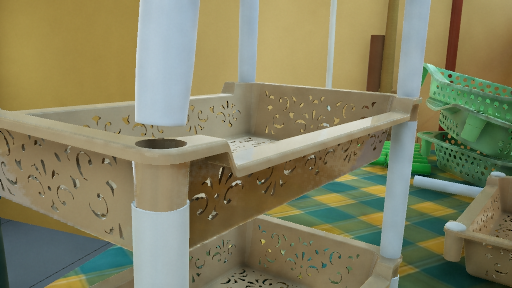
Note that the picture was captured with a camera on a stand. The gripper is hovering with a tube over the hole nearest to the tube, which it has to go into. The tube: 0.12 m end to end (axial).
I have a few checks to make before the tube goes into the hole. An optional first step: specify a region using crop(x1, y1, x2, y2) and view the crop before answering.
crop(100, 0, 370, 270)
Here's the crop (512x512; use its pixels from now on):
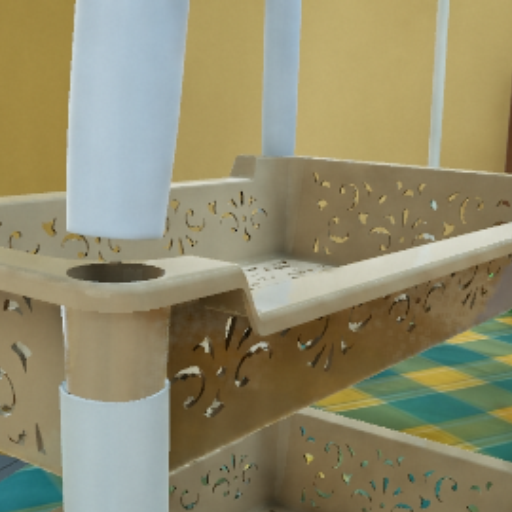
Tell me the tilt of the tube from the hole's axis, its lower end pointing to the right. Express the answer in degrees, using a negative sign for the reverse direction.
-5
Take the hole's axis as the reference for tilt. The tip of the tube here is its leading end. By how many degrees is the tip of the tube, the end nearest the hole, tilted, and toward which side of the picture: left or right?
5° to the left
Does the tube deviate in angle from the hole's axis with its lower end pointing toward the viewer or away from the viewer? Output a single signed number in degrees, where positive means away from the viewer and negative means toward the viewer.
-5
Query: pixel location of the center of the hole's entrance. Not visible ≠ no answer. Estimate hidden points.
(116, 272)
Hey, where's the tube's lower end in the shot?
(115, 234)
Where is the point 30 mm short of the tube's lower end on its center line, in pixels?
(130, 42)
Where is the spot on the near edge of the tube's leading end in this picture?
(115, 238)
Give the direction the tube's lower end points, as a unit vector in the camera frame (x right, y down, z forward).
[-0.10, 0.99, 0.10]
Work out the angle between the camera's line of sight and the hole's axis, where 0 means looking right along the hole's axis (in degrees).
78°
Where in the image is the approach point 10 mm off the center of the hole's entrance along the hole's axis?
(115, 212)
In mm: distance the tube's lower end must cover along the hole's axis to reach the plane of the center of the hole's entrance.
7.0 mm
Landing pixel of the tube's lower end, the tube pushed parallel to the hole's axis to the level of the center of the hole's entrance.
(115, 277)
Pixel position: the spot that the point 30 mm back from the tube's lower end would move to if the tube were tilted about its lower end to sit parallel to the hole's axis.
(112, 39)
